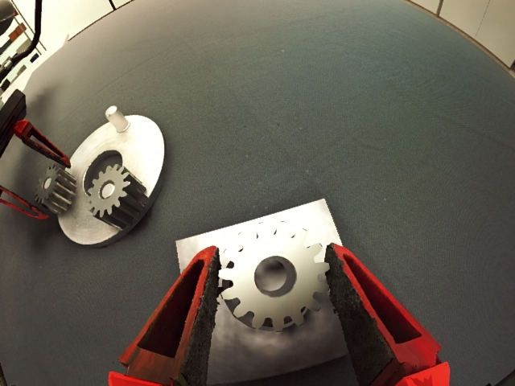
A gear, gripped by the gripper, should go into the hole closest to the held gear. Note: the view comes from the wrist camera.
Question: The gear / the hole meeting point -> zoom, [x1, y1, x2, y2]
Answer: [170, 180, 370, 380]
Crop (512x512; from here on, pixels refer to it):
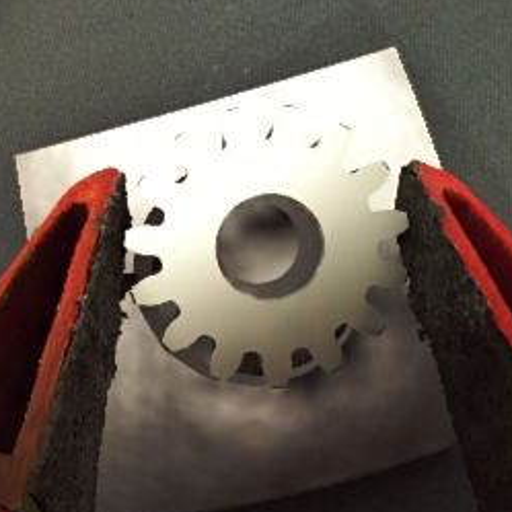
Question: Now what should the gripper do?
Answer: Tilt the gear's back end 8 degrees left and 7 degrees up in the image, pivoting on its leading end. Shift the gear 2 mm left and 5 mm down in the image. Then guide it straight in.
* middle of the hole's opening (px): (250, 268)
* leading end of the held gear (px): (258, 242)
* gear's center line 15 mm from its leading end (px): (264, 245)
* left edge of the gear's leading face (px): (142, 243)
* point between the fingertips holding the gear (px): (262, 216)
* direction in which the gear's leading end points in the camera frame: [-0.02, 0.31, 0.95]
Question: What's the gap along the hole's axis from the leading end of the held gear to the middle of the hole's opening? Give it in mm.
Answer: Unclear when looking along the axis: probably 2 to 15 mm. A look from the side would settle it.
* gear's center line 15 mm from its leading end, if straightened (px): (251, 234)
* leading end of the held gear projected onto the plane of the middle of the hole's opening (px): (260, 245)
